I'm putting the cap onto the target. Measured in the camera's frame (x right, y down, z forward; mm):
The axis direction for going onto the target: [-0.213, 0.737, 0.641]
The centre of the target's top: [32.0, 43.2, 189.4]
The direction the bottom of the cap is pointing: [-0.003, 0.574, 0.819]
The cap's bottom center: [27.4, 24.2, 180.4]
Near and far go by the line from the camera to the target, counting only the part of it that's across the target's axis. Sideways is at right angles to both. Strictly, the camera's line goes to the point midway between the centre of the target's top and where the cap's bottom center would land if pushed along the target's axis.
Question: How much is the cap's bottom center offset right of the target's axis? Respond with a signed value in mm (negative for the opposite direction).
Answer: -10.5
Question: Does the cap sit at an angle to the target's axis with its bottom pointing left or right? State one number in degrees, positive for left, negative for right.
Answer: -4.0
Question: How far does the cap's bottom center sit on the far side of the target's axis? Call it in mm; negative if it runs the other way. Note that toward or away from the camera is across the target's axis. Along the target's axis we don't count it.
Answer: 1.1
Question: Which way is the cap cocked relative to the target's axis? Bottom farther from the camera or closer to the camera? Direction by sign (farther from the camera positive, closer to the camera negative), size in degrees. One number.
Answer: 17.9
